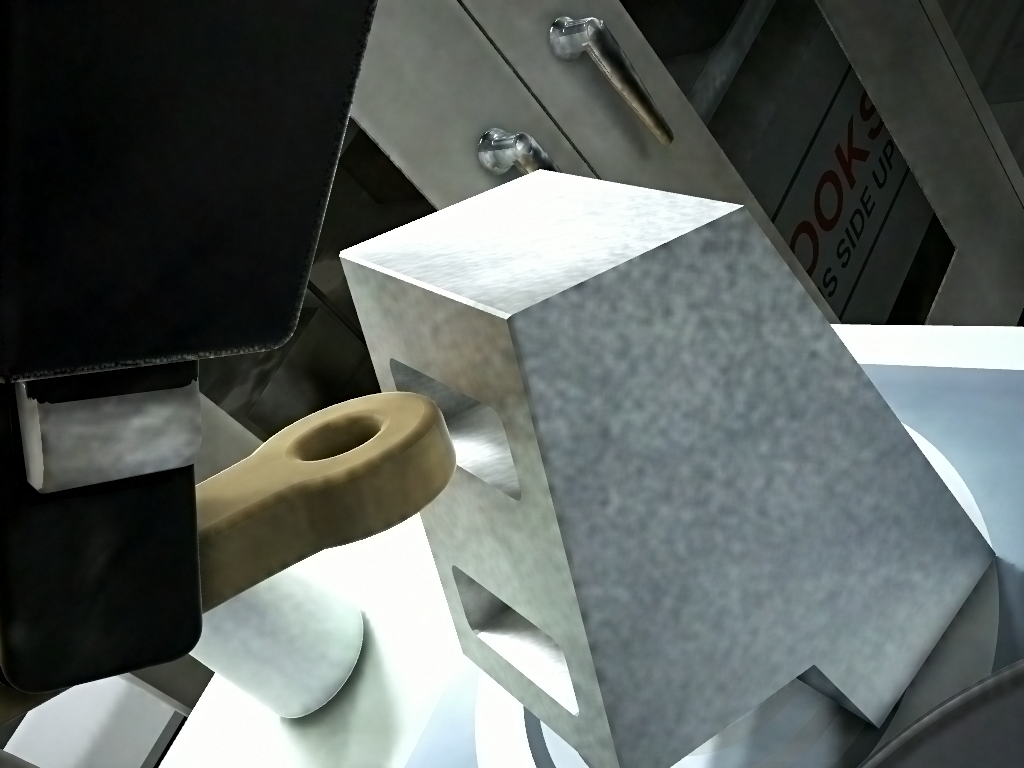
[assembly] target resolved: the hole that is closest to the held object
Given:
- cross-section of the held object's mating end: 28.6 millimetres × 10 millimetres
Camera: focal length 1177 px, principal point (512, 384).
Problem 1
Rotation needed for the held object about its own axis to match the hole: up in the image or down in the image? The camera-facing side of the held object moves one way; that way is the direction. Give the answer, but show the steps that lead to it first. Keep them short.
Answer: Across its leading end, its midline runs from (426, 390) to (447, 450)
Matched to the hole, that would run from (427, 391) to (445, 449)
So it's rolled about 5° up in the image
Answer: down
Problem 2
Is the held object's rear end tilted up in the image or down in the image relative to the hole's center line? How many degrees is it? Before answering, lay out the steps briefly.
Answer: Leading end at (436, 421)
30 mm back along its center line: (247, 521)
If it were straight, that would be at (245, 516)
The difference has a component of 5.0 px down in the image
At about 7.59 px/mm, that's 5.0 / 7.59 = 0.7 mm
Its rear end leans asin(0.7 / 30) = 1° that way, so its leading end points up in the image
Answer: down, 1°
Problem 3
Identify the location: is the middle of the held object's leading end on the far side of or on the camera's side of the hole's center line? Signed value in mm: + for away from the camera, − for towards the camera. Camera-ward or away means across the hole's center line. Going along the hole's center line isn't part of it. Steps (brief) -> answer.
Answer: Leading end at (436, 421), hole at (451, 425)
Gap along the axis ≈ 2.7 mm
Pushed straight in, it lands at (452, 413)
Its miss has a component of 6.8 px towards the camera
Scale that way ≈ 2.51 px/mm
Offset = 6.8 / 2.51 = 2.7 mm
Answer: -2.7
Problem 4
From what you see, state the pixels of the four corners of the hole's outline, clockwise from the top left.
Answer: (386, 354), (500, 412), (524, 505), (411, 436)
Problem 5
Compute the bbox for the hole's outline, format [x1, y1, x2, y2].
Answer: [386, 354, 524, 505]
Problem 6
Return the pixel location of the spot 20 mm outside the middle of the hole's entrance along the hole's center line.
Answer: (330, 486)
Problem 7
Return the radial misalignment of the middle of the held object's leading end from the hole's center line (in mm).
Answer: 3.1 mm
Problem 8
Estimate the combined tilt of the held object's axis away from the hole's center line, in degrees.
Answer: 1°
